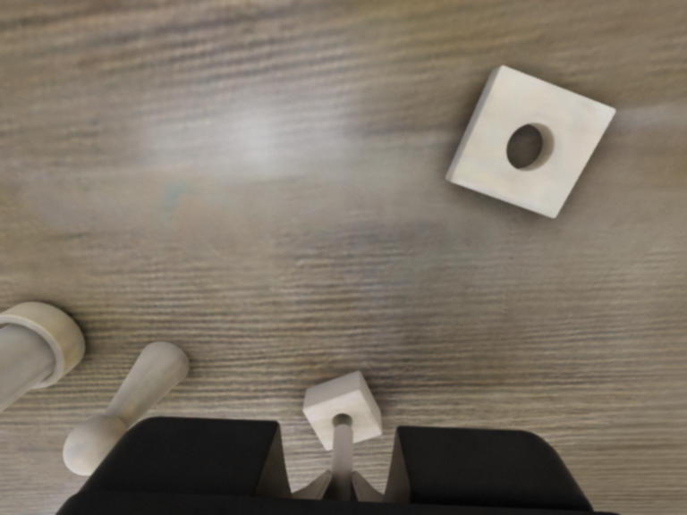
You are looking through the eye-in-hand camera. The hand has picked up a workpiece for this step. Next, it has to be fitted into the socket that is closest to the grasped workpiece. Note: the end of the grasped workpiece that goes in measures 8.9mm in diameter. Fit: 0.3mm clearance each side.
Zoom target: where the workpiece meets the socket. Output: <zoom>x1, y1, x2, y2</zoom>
<zoom>270, 370, 410, 510</zoom>
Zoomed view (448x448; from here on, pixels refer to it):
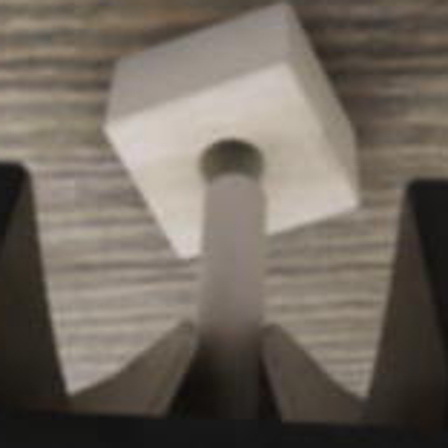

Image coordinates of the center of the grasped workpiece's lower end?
(235, 194)

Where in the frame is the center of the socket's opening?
(232, 167)

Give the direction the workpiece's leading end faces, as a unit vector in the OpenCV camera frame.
[0.04, -0.35, 0.94]

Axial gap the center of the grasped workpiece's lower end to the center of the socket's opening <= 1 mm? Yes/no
no

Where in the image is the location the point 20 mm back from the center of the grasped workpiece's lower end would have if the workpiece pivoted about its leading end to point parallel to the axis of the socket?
(229, 321)

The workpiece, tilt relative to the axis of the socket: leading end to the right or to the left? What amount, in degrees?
0°

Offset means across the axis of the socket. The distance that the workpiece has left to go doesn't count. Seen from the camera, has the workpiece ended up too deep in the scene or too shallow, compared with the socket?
Too shallow

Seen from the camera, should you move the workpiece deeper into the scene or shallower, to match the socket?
Deeper
